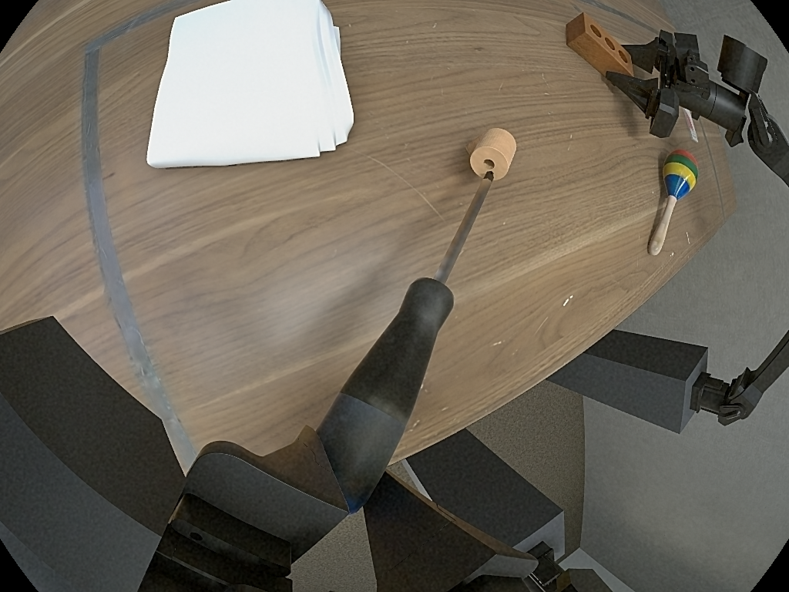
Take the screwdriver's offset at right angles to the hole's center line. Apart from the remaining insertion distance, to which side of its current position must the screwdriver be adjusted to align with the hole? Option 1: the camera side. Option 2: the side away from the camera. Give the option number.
1
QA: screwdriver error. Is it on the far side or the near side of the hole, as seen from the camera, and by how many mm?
Far side, 4.6 mm
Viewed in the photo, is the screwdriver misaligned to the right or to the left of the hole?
Right
